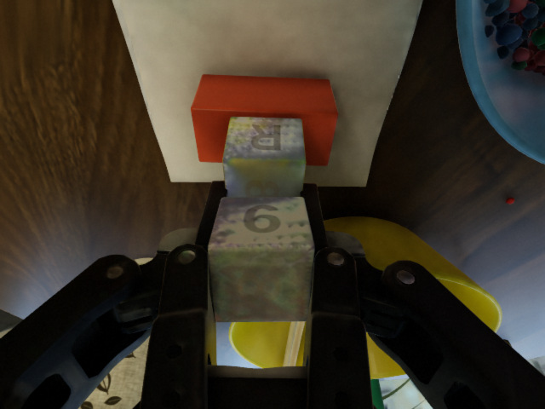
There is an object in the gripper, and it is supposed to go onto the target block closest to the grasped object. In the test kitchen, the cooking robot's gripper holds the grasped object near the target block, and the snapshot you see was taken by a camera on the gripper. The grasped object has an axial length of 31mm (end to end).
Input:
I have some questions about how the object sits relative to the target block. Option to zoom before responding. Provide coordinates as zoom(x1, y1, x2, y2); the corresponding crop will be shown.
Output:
zoom(110, 110, 390, 390)
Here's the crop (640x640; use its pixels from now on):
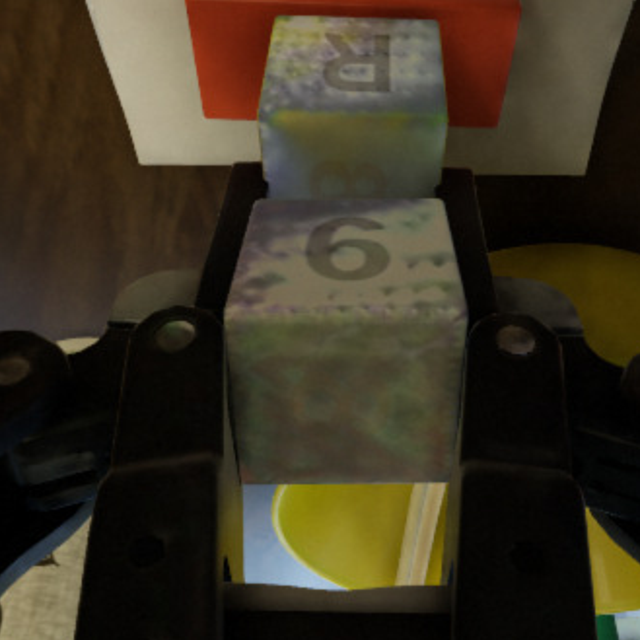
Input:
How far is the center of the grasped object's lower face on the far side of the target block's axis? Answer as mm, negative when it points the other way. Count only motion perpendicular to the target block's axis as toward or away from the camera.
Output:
9.4
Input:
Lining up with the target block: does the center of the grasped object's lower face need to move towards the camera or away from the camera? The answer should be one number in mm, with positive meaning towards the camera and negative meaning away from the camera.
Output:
9.4
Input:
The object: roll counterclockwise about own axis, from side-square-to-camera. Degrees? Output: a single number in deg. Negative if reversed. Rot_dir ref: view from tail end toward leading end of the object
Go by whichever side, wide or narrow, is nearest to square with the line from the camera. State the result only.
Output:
1
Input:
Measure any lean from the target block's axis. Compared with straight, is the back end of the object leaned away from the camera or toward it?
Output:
Toward the camera
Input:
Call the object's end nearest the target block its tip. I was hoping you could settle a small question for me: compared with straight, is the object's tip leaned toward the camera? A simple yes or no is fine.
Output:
No
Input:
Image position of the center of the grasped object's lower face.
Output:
[349, 276]
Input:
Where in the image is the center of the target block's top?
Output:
[352, 186]
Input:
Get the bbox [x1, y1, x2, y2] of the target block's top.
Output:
[255, 114, 450, 247]
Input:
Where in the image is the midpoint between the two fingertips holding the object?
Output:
[350, 207]
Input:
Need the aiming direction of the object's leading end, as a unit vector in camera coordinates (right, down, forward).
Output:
[-0.01, -0.48, 0.88]
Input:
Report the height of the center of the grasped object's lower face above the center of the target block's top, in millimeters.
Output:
11.5
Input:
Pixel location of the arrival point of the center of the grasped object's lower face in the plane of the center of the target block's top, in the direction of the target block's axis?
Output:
[350, 225]
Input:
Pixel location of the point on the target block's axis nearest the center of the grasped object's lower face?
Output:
[350, 237]
